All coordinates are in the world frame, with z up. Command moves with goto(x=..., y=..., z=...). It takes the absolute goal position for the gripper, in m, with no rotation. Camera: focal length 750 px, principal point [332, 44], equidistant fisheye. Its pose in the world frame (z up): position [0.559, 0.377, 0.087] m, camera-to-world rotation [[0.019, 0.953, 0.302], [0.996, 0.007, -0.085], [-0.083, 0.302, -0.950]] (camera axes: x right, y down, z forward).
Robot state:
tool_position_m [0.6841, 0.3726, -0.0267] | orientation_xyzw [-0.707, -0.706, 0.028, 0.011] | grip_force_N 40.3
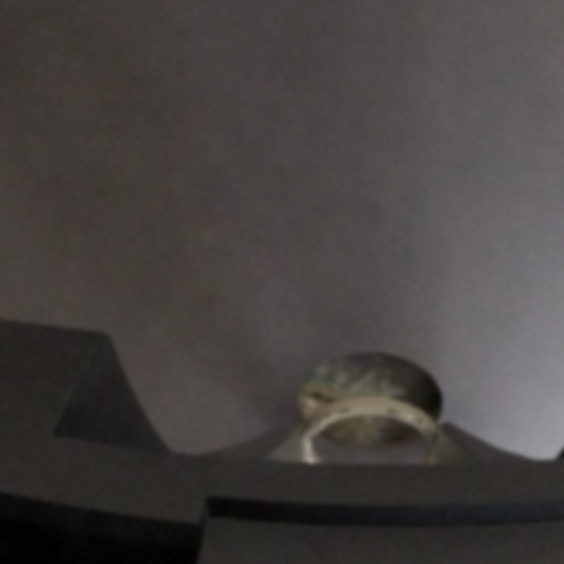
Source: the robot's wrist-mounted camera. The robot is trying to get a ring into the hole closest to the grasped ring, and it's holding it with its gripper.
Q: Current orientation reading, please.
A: [-0.707, -0.706, 0.028, 0.011]

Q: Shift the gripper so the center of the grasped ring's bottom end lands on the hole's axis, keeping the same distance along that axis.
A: goto(x=0.6748, y=0.3725, z=-0.0267)
